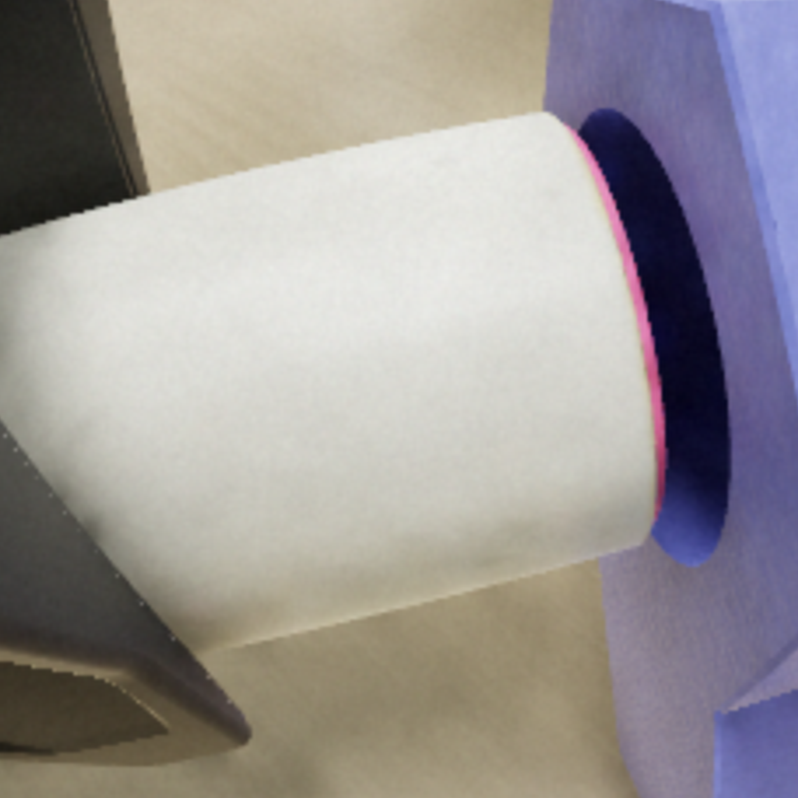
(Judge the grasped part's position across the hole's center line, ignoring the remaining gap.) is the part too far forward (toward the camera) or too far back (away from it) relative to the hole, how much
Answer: too far back, 3.9 mm
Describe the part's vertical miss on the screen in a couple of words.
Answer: Too far up
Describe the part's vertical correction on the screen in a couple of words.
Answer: Move it down
